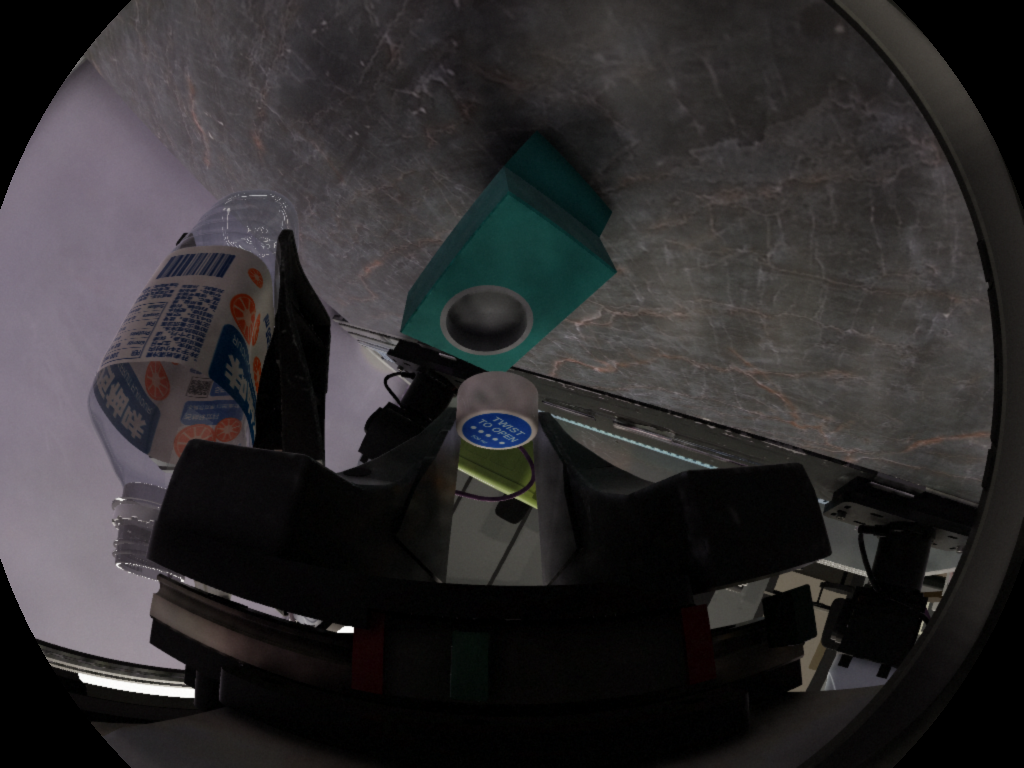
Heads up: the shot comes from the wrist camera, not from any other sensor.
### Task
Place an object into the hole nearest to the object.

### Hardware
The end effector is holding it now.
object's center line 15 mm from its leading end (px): [496, 430]
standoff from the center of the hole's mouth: 29.8 mm
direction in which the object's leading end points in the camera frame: [0.00, -0.80, 0.60]
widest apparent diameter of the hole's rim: 81 px
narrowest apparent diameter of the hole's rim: 61 px
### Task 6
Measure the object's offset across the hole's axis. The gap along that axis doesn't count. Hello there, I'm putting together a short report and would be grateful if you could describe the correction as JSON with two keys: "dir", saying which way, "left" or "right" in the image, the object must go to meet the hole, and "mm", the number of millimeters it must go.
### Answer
{"dir": "left", "mm": 2.8}
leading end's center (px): [497, 396]
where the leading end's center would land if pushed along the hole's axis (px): [494, 341]
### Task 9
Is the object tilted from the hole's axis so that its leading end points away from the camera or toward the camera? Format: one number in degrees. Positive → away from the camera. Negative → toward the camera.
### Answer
-2
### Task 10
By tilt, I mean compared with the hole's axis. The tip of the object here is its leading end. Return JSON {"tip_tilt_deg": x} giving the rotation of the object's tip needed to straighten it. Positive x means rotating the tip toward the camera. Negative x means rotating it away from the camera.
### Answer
{"tip_tilt_deg": -2}
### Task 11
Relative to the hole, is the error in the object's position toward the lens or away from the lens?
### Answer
Away from the lens
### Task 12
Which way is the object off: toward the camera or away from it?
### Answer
Away from the camera, 10.9 mm.
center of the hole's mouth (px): [486, 323]
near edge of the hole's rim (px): [484, 290]
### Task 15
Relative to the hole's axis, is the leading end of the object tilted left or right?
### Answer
right
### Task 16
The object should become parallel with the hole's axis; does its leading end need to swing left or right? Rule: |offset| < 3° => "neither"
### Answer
left
